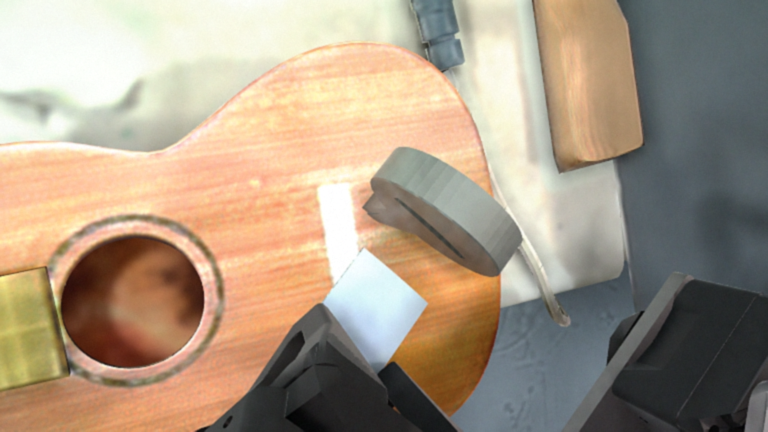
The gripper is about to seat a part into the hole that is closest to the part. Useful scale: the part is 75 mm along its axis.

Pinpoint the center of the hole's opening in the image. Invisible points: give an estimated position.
[432, 229]
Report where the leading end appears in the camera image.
[396, 276]
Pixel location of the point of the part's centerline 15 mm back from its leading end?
[372, 308]
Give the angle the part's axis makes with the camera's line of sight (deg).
79
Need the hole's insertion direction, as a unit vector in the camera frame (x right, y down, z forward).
[0.60, -0.78, 0.18]
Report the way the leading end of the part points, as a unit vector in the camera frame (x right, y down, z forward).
[0.58, -0.77, 0.25]
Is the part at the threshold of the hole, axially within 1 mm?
no
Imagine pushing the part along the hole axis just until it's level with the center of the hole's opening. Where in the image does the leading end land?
[433, 226]
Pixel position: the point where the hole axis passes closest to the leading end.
[395, 277]
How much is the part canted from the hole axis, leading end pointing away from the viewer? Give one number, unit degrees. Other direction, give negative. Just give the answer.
+4
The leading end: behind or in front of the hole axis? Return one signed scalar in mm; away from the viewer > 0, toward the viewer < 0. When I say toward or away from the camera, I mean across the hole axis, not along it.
-6.1
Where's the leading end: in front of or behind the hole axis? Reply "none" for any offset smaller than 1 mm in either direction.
in front
